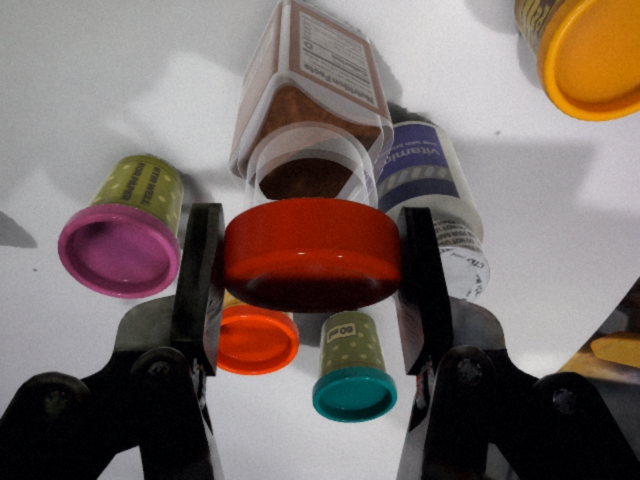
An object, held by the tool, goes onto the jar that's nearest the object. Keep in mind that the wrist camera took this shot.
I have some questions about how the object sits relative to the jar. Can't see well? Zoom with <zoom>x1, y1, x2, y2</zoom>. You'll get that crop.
<zoom>170, 10, 510, 350</zoom>
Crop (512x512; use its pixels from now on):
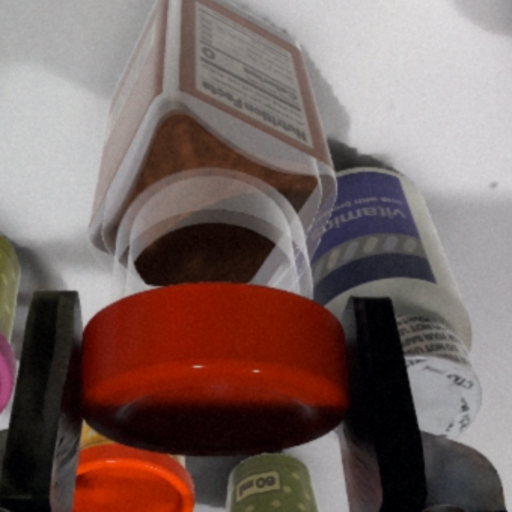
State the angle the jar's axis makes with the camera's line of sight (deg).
38°
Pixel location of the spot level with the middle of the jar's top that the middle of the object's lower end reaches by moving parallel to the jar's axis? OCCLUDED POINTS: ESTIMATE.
(212, 285)
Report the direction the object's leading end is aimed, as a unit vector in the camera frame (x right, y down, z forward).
[-0.01, -0.91, 0.41]
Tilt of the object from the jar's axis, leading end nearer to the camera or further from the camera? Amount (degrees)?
Nearer, 24°
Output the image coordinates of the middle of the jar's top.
(212, 298)
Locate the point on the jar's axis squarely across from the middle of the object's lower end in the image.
(214, 356)
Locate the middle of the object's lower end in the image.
(213, 343)
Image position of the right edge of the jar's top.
(314, 295)
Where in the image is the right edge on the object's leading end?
(343, 342)
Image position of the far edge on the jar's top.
(214, 372)
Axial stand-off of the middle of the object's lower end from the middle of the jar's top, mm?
16 mm
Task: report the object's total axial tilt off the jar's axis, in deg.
24°
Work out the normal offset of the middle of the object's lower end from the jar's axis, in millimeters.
3 mm
